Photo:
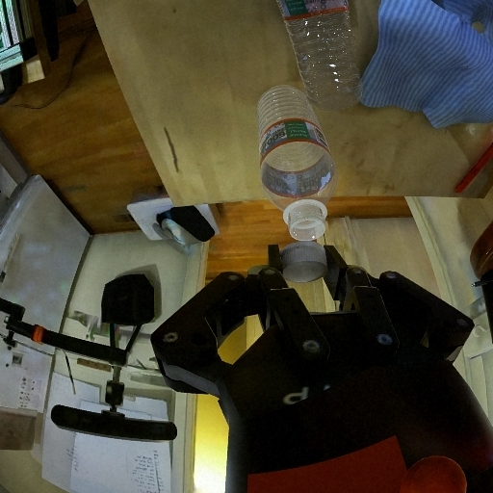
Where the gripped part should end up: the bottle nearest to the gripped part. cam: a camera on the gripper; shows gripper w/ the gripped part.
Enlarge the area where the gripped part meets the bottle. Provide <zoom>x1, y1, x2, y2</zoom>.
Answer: <zoom>250, 200, 350, 300</zoom>
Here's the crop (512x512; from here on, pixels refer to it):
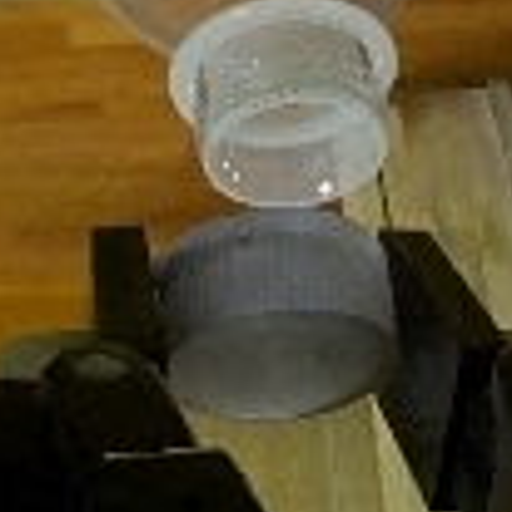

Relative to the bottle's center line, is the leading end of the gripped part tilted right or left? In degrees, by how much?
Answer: left, 1°

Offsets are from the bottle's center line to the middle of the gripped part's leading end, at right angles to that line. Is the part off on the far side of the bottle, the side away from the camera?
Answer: Yes

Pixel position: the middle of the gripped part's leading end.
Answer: (267, 272)

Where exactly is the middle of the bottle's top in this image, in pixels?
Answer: (296, 156)

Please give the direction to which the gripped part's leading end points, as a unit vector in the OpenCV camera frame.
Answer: [0.02, -0.82, 0.56]

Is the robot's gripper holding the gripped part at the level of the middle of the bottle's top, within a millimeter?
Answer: no

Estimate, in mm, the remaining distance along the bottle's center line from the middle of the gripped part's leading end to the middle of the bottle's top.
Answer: 16 mm

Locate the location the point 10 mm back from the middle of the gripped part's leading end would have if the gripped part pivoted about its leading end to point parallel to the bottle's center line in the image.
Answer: (275, 340)

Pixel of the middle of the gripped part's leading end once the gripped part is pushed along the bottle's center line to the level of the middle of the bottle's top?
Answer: (256, 170)
